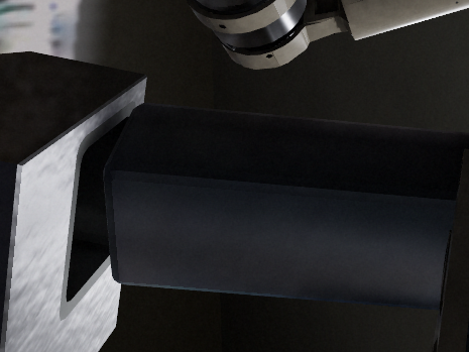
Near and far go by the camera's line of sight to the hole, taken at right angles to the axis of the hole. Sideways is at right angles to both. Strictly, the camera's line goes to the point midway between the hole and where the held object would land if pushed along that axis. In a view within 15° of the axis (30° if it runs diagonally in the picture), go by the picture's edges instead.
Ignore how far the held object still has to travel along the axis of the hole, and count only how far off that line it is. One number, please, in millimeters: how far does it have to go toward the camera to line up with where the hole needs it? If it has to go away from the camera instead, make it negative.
-1.7 mm
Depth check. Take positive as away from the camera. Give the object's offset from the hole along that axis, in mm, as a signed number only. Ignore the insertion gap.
-1.7
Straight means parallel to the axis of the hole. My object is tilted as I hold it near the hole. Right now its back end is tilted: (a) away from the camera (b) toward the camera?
a
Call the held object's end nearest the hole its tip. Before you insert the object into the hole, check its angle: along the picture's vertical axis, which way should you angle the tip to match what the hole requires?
Up
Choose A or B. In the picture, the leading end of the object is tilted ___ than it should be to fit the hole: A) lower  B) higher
A
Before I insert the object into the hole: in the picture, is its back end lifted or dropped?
Lifted
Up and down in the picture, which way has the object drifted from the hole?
Up
